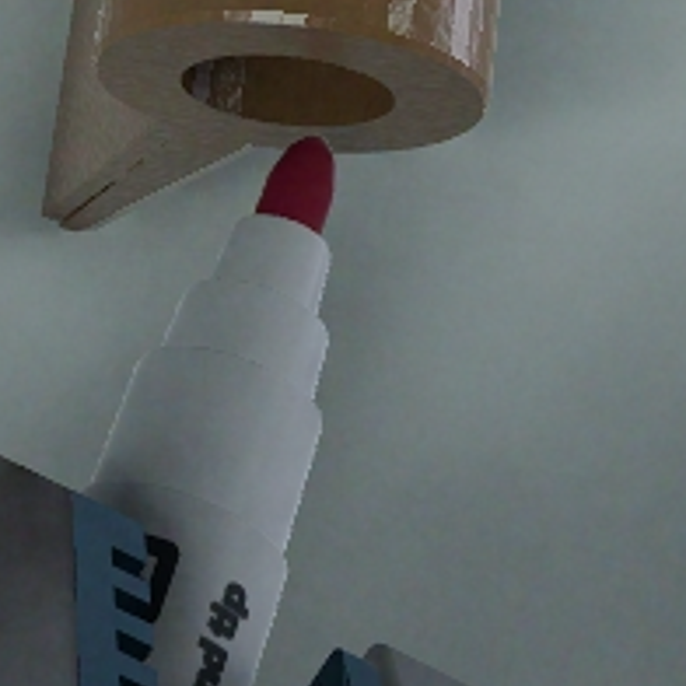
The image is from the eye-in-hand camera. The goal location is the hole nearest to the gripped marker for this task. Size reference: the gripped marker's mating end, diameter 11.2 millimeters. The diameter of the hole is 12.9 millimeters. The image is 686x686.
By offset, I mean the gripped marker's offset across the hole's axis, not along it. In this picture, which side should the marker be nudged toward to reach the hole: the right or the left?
It should be nudged toward the left.
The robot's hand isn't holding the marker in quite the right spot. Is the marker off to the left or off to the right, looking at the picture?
It's off to the right.
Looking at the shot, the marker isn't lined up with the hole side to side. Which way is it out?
Right
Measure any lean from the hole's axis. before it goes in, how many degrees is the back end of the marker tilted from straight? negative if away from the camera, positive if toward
+14°
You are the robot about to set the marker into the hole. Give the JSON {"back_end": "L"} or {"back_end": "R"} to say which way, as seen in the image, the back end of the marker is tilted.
{"back_end": "L"}
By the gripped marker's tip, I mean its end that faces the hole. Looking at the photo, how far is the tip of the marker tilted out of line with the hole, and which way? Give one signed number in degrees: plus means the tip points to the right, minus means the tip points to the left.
10°
